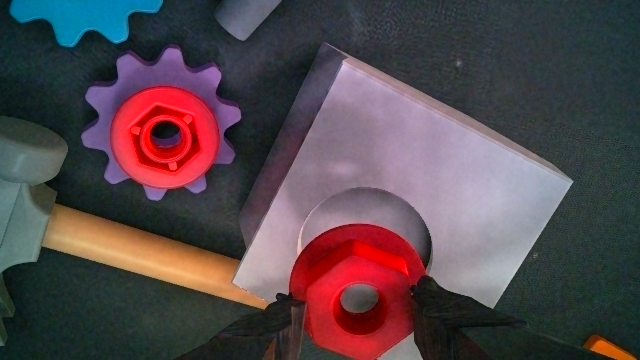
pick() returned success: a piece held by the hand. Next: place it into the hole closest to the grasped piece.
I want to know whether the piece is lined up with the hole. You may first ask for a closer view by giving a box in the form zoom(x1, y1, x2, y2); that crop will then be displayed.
zoom(230, 110, 480, 360)
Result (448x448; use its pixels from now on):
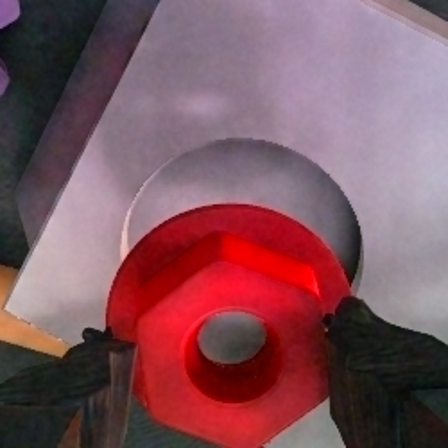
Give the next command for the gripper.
Tilt the piece's rear end 5.6° to the left, pivoting on its leading end. Then push it straight in.
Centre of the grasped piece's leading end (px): [229, 319]
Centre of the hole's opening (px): [240, 256]
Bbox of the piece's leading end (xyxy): [106, 201, 353, 432]
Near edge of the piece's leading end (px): [246, 202]
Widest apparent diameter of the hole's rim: 243 px
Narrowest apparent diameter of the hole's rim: 229 px
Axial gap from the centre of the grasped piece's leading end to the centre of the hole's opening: 26.1 mm
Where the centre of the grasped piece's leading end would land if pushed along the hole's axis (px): [238, 259]
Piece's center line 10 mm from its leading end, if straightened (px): [225, 348]
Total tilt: 5.6°
